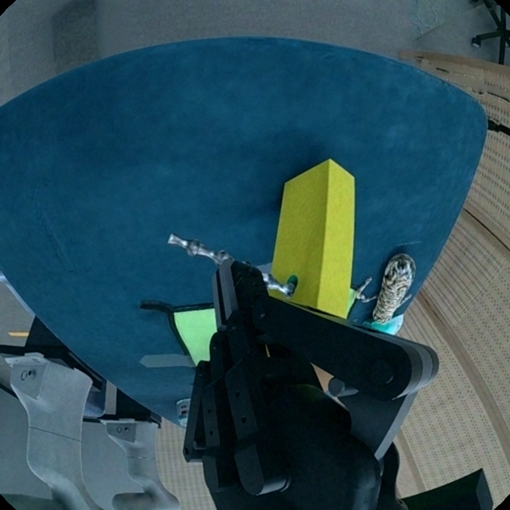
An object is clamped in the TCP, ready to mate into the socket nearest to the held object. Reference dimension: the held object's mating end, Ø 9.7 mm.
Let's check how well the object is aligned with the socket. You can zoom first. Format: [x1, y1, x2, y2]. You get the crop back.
[240, 250, 340, 350]
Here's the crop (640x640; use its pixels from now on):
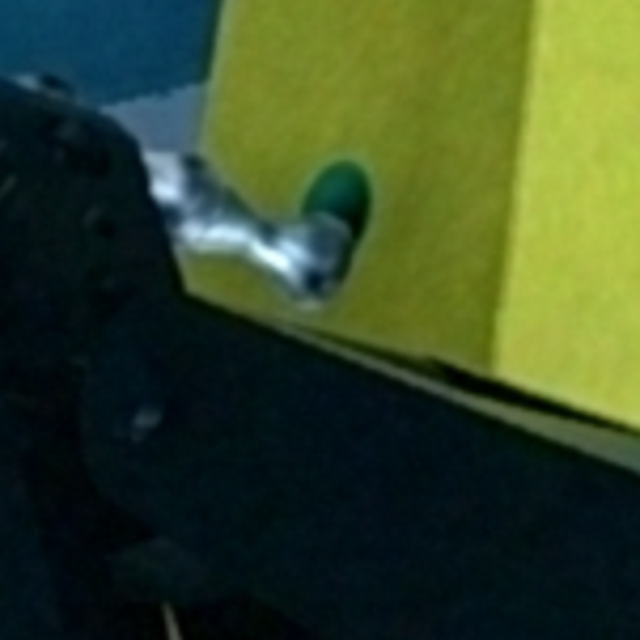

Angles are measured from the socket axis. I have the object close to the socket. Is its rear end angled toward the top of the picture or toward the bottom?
Top

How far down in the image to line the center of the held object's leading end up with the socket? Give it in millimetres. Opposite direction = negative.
-5.6

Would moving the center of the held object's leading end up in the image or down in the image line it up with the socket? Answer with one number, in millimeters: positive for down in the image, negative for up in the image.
-5.6

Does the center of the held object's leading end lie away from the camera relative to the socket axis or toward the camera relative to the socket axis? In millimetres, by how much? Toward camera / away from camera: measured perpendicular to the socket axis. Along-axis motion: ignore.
9.5 mm toward

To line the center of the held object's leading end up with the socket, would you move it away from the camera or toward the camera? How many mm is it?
9.5 mm away

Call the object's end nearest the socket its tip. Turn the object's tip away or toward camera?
away

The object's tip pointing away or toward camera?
toward

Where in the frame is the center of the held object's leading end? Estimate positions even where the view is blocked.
(325, 265)

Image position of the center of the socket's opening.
(335, 214)

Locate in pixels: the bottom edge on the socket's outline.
(321, 261)

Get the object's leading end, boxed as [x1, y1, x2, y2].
[294, 221, 356, 310]

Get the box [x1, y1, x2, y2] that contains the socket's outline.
[303, 166, 368, 261]

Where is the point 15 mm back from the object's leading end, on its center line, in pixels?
(209, 217)

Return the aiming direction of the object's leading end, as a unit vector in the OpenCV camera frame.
[0.83, 0.39, 0.40]

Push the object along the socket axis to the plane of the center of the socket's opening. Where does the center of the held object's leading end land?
(375, 278)
